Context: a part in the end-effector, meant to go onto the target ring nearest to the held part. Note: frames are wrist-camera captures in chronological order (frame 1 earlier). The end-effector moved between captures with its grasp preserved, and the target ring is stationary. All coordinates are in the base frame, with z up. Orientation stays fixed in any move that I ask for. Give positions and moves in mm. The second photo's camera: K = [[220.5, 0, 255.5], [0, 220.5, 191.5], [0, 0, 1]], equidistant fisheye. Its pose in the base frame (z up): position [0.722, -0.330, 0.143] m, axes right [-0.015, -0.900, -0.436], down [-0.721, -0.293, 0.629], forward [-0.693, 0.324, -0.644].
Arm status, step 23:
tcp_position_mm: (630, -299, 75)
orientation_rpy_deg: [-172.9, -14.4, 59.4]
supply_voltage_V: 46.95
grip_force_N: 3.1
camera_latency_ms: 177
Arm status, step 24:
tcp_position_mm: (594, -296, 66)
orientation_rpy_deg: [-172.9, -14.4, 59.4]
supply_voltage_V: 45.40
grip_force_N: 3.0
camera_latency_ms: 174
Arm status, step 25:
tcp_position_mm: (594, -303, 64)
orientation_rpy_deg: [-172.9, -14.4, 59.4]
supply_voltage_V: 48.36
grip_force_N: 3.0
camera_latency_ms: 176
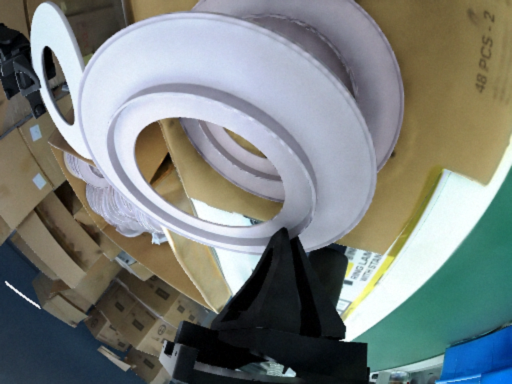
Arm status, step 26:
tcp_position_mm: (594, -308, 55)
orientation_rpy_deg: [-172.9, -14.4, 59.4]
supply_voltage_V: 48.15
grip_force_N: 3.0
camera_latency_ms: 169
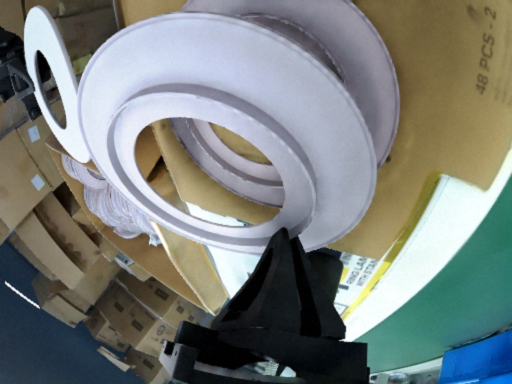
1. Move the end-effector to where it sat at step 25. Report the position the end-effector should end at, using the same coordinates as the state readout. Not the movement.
(594, -303, 64)
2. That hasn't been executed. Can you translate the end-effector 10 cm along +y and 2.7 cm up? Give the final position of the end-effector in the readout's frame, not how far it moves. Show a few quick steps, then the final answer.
Now at (594, -308, 55)
Move by (0, 100, 27)
x: 594 + 0 = 594
y: -308 + 100 = -208
z: 55 + 27 = 82
So: (594, -208, 82)
